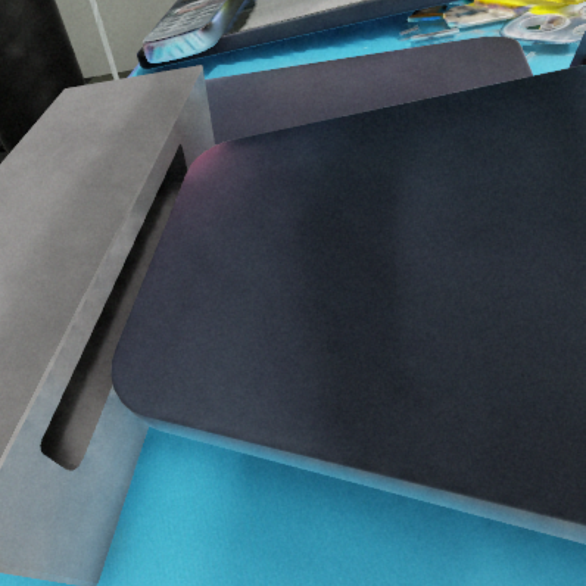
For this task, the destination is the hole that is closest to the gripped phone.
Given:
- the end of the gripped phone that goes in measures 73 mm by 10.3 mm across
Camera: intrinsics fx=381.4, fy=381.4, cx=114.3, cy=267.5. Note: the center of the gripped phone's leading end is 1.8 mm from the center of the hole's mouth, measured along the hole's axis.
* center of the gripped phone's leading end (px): (162, 259)
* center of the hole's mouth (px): (138, 276)
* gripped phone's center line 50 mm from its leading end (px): (448, 250)
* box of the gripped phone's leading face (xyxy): [101, 157, 201, 397]
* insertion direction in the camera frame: [-0.87, -0.08, 0.48]
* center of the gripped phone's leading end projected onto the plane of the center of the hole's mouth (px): (155, 258)
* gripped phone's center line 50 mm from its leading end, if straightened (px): (439, 281)
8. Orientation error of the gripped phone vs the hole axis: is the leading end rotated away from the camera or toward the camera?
away
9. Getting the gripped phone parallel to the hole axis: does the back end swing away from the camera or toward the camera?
away
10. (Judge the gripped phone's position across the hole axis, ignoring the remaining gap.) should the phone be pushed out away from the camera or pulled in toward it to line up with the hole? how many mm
pulled in toward the camera, 9 mm
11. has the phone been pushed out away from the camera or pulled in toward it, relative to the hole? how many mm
pushed out away from the camera, 9 mm
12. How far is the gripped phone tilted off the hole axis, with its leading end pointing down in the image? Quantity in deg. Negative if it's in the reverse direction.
+5
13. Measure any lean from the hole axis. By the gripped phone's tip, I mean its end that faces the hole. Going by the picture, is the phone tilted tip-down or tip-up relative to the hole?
tip-down
